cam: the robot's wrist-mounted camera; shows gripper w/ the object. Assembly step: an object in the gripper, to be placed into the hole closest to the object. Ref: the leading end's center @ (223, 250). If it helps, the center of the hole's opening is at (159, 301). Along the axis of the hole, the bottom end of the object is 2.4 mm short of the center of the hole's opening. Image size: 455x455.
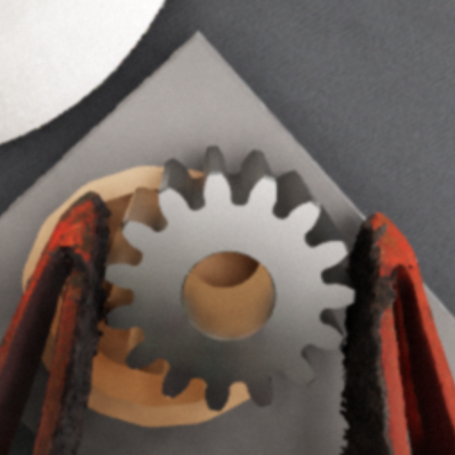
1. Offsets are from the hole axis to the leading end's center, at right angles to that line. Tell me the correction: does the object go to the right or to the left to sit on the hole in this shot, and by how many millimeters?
To the left, 12.3 millimeters
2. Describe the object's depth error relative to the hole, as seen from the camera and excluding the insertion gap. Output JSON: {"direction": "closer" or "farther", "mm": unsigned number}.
{"direction": "closer", "mm": 12.4}
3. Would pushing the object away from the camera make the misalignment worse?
No
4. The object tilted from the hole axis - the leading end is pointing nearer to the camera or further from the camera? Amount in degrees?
Nearer, 0.2°
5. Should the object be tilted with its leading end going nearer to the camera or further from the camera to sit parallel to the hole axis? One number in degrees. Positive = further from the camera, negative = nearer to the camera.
0.2
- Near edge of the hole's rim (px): (165, 188)
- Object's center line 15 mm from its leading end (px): (226, 276)
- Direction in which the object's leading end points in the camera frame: [0.02, -0.23, 0.97]
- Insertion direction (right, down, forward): [0.03, -0.23, 0.97]
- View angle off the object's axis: 17.6°
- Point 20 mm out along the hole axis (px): (152, 342)
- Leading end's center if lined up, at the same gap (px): (158, 306)
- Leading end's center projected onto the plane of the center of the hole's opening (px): (223, 247)
